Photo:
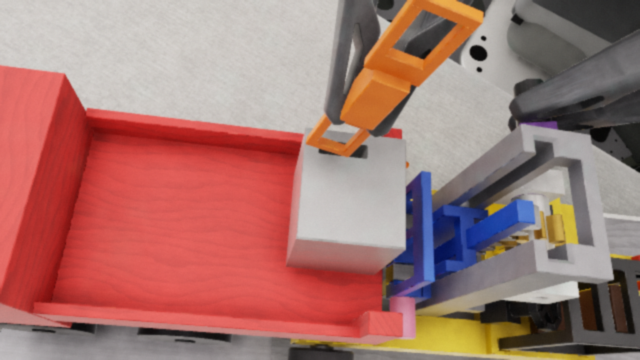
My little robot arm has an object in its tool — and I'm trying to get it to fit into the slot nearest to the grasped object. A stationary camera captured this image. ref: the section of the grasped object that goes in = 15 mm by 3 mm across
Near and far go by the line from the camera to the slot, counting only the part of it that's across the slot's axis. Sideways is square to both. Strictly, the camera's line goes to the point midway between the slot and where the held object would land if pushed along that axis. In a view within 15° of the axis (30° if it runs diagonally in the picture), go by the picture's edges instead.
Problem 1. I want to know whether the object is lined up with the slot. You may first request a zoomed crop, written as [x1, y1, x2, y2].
[240, 30, 400, 190]
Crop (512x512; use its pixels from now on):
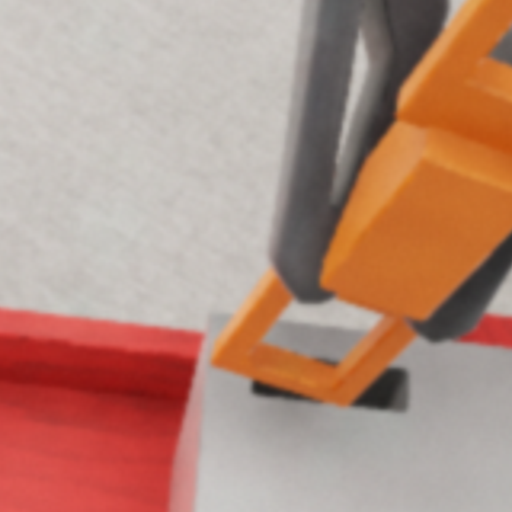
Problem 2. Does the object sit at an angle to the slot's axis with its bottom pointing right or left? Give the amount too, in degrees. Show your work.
Bottom at (280, 375)
30 mm back along its center line: (399, 238)
If it were straight, that would be at (333, 227)
The difference has a component of 64.7 px right
At about 11.78 px/mm, that's 64.7 / 11.78 = 5.5 mm
Its tail end leans asin(5.5 / 30) = 11° that way, so its bottom points left
Final answer: left, 11°
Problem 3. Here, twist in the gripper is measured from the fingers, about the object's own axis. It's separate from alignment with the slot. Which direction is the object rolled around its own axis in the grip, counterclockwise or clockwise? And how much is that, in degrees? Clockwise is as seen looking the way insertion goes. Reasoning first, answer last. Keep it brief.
Across its bottom, its midline runs from (211, 353) to (348, 397)
Square in the fingers, that would run from (211, 354) to (348, 396)
So it's rolled about 1° clockwise
Final answer: clockwise, 1°
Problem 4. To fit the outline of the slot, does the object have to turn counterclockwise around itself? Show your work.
Across its bottom, its midline runs from (211, 353) to (348, 397)
Matched to the slot, that would run from (210, 360) to (349, 389)
So it's rolled about 6° clockwise
Final answer: yes
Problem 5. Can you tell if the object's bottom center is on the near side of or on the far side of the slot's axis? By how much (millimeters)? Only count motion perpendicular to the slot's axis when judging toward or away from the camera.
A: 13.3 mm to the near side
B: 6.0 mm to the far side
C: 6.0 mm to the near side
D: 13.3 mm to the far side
C
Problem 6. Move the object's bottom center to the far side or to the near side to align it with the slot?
far side
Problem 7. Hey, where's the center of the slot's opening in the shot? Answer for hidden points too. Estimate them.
(330, 381)
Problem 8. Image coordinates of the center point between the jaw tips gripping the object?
(371, 293)
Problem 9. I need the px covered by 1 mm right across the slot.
9.3
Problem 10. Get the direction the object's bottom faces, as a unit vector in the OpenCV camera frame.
[-0.32, 0.33, 0.89]
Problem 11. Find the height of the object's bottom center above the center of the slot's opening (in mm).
9.2 mm
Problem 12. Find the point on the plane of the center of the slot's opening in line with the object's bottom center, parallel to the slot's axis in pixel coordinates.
(267, 411)
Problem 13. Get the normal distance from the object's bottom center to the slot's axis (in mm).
7.9 mm
